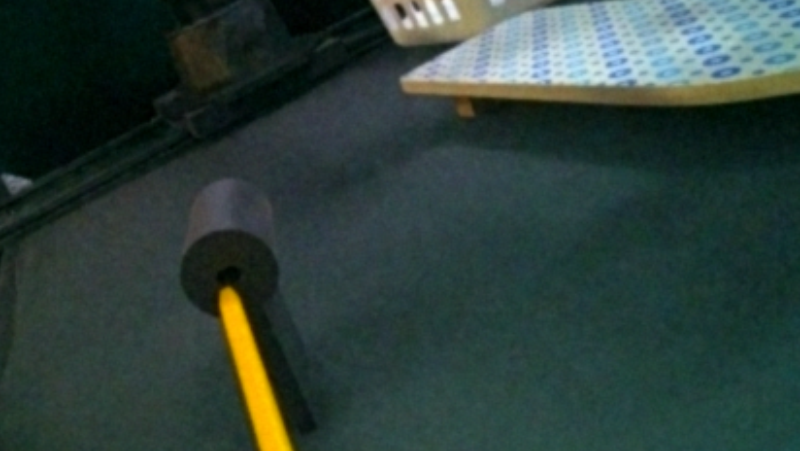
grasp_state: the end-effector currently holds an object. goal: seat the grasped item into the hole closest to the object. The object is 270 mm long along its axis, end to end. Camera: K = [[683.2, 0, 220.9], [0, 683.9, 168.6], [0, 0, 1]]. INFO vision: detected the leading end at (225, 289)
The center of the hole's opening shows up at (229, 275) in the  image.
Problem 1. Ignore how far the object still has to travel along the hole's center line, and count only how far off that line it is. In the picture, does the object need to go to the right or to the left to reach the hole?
It needs to go to the right.
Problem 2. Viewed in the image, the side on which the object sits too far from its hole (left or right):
Left
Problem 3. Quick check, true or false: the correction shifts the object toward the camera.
True
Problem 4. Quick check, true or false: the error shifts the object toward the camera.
False
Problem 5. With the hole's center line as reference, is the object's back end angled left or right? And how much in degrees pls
10 deg right
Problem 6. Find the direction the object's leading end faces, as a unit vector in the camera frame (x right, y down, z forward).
[-0.14, -0.30, 0.94]
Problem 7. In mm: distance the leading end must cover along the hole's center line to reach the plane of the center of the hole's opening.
1.1 mm
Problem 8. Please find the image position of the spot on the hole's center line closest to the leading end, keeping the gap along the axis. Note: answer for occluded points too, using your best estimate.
(228, 276)
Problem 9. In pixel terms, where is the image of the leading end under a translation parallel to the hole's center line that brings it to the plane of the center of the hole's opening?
(225, 287)
